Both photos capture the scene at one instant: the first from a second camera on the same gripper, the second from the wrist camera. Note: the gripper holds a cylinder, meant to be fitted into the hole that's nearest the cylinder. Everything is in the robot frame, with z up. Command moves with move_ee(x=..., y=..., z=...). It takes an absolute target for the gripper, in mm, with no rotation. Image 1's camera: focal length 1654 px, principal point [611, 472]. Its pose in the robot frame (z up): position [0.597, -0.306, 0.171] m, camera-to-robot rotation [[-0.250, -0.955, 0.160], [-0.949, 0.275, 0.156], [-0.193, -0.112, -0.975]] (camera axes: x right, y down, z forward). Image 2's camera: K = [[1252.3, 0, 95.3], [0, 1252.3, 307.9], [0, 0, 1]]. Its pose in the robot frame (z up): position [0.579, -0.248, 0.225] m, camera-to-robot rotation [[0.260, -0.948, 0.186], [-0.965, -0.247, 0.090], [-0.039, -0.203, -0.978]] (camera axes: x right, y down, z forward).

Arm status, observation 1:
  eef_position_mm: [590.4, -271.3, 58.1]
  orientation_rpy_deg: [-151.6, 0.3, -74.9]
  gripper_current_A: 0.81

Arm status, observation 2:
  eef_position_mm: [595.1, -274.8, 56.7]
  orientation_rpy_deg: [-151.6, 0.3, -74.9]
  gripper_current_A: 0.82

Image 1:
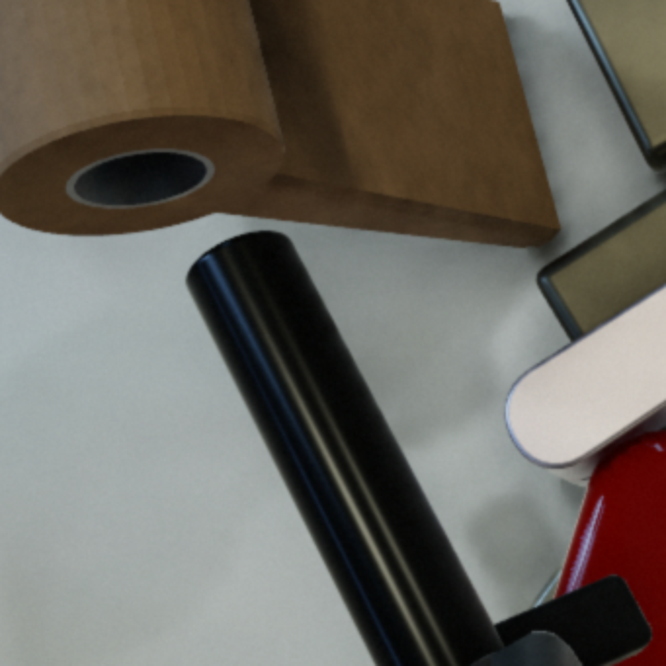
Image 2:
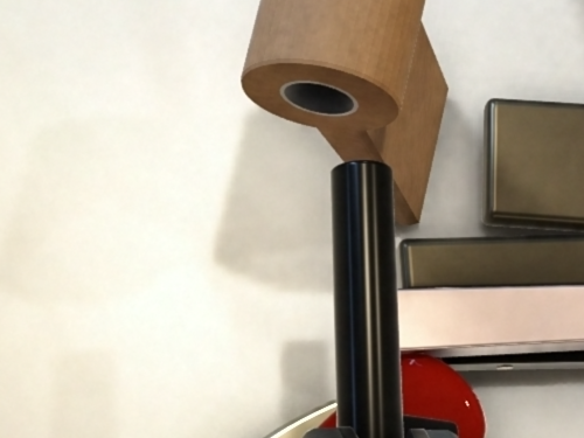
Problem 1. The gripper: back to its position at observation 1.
move_ee(x=590.4, y=-271.3, z=58.1)
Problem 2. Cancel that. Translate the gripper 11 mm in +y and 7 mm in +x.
move_ee(x=602.1, y=-263.8, z=56.7)
